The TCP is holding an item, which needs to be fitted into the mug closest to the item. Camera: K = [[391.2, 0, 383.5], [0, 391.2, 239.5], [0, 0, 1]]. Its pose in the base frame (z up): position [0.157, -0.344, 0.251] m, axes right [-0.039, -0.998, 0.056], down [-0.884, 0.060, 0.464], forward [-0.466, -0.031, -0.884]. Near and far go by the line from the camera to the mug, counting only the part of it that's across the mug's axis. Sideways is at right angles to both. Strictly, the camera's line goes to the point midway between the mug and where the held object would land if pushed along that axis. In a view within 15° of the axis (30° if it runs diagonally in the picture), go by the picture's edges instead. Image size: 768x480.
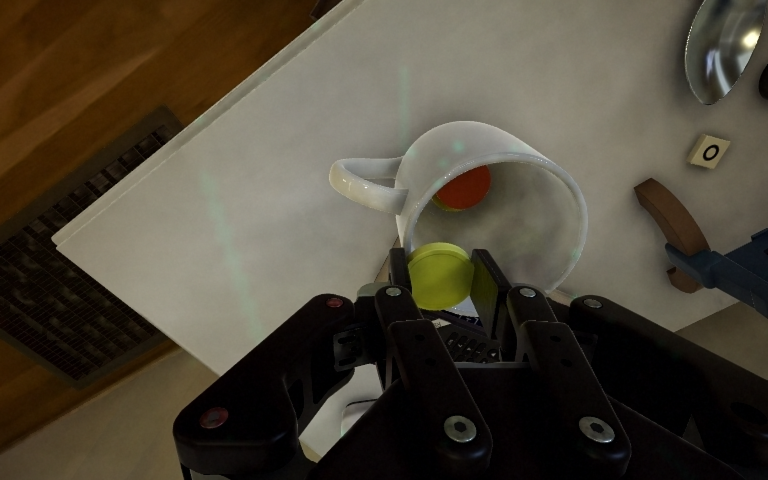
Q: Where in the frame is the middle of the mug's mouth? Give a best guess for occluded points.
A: (495,244)
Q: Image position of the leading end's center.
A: (436,273)
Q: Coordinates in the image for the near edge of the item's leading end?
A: (421,245)
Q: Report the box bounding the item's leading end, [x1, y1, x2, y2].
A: [399, 241, 473, 302]
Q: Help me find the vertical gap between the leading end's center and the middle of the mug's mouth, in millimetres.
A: 6 mm
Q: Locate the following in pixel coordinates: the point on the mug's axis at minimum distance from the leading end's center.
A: (499,250)
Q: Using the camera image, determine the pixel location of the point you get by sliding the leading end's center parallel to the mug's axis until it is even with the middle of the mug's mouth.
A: (434,267)
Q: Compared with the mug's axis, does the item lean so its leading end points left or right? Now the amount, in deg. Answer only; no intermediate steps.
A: Right, 3 degrees
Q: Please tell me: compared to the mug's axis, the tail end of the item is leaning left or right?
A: Left
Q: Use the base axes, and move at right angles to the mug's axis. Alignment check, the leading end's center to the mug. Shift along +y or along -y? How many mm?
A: -y, 27 mm
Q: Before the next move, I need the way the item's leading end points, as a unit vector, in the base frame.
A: [0.05, -0.03, -1.00]
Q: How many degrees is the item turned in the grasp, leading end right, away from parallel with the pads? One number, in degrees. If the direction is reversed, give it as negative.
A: 0
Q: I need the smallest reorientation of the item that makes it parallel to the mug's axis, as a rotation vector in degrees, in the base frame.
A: [2, 3, 0]
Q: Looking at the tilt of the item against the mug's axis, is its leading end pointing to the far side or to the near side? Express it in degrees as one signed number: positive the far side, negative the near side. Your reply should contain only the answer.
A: -2
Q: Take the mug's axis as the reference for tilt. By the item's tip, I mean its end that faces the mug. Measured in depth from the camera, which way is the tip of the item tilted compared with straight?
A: Toward the camera
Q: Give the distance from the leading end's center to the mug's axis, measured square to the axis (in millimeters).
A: 29 mm
